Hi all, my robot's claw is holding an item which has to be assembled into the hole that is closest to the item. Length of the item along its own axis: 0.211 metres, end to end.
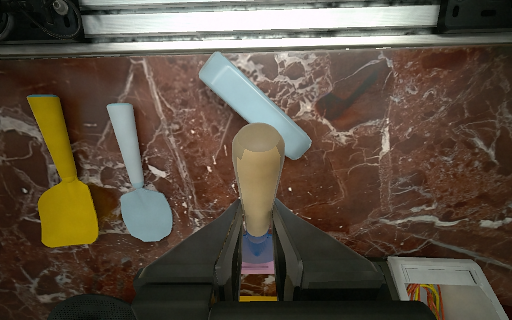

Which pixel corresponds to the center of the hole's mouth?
(254, 266)

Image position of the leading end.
(256, 263)

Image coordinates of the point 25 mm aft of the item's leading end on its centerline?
(256, 257)

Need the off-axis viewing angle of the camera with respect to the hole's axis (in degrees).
14.6°

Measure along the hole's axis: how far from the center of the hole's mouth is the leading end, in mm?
Unclear when looking along the axis: probably 26 to 56 mm. A side view would help.

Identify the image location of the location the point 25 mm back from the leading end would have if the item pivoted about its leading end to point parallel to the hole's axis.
(256, 256)

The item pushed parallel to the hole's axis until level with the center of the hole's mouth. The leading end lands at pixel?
(257, 270)

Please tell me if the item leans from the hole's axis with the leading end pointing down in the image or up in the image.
up

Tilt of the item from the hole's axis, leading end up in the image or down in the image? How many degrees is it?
up, 2.2°

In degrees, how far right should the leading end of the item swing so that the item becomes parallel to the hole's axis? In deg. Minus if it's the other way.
1.0

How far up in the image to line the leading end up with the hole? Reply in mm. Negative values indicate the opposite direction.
4.0

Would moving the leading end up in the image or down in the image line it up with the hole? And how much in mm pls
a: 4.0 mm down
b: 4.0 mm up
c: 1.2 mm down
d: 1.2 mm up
b
